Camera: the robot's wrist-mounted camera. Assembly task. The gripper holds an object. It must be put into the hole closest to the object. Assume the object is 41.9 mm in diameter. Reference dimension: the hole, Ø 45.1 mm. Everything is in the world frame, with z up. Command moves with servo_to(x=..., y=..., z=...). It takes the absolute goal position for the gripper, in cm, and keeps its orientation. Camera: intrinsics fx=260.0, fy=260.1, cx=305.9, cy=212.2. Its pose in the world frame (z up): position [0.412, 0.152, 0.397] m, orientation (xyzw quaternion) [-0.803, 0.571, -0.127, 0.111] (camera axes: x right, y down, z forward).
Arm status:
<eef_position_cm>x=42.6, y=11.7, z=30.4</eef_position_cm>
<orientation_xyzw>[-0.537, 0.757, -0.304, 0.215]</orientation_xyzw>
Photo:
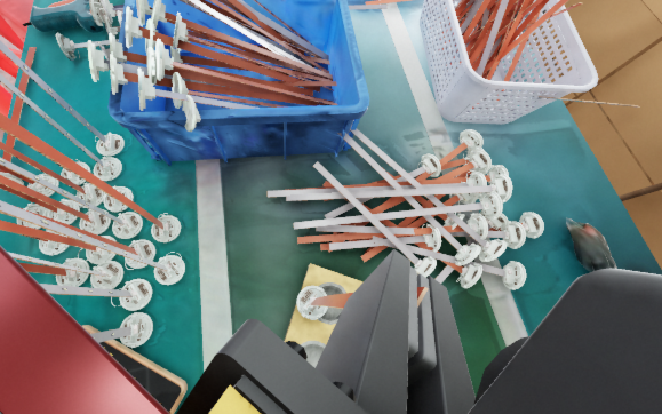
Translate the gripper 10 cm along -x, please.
servo_to(x=32.6, y=11.7, z=30.4)
